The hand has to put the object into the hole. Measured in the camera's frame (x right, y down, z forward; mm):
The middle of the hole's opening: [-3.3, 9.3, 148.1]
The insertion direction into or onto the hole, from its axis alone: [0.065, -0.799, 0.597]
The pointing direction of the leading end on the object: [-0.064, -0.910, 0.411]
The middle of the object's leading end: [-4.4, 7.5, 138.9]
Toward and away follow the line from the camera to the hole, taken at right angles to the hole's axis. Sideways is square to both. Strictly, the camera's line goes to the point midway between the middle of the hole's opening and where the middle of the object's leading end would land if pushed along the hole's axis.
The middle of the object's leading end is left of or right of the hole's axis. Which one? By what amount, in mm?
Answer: 1 mm left
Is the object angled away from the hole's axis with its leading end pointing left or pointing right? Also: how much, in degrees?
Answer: 8° left
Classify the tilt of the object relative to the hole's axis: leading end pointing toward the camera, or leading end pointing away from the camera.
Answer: toward
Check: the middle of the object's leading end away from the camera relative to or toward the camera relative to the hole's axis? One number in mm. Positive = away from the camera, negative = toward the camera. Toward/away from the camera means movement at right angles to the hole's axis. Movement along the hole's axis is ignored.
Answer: -8
